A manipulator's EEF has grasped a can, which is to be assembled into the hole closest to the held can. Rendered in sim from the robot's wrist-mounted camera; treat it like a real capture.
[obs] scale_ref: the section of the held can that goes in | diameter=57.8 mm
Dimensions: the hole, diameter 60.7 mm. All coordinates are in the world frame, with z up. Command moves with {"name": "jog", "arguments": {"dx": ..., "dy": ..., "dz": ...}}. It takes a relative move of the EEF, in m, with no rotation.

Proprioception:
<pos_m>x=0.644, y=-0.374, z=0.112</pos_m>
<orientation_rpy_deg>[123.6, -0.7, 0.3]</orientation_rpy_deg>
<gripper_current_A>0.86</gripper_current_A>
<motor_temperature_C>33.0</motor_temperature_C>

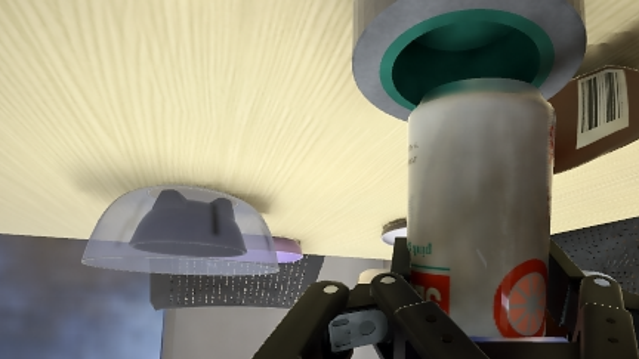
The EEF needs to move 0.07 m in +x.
{"name": "jog", "arguments": {"dx": 0.070, "dy": 0.000, "dz": 0.000}}
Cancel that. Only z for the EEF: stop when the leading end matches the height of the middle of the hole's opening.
{"name": "jog", "arguments": {"dx": 0.000, "dy": 0.000, "dz": -0.014}}
